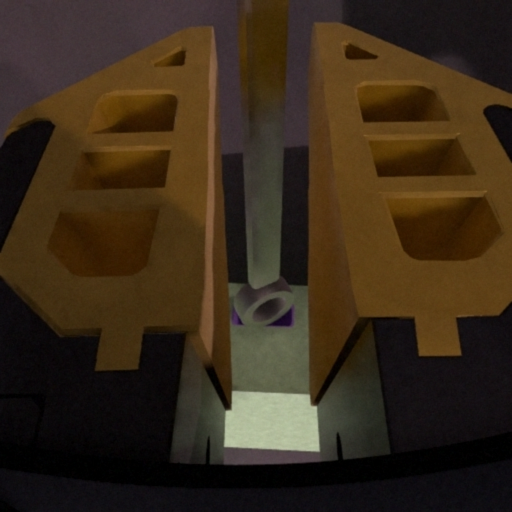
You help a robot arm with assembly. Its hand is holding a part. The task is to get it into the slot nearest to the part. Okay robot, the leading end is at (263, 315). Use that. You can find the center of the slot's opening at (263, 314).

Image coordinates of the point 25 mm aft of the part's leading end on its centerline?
(263, 266)

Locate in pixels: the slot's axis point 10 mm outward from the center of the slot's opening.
(262, 295)

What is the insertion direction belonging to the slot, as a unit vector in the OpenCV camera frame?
[0.02, 0.61, 0.79]

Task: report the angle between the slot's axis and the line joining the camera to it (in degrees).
32

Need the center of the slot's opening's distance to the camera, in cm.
16.7 cm

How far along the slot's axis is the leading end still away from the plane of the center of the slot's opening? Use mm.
1.8 mm

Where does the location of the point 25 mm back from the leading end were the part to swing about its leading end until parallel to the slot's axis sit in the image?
(262, 264)

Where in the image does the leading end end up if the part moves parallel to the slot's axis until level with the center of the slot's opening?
(264, 319)

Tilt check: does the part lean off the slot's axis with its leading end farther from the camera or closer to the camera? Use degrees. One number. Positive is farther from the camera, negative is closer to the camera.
1

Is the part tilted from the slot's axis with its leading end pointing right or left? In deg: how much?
1° left

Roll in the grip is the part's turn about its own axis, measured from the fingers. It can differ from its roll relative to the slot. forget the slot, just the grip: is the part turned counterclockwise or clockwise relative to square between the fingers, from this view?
counterclockwise

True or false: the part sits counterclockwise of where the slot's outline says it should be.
True.

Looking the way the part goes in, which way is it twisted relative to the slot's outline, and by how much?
Counterclockwise, 29°

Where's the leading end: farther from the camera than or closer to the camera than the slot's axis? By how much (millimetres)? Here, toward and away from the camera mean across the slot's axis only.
1.7 mm closer

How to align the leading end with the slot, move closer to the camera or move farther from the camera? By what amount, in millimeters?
1.7 mm farther
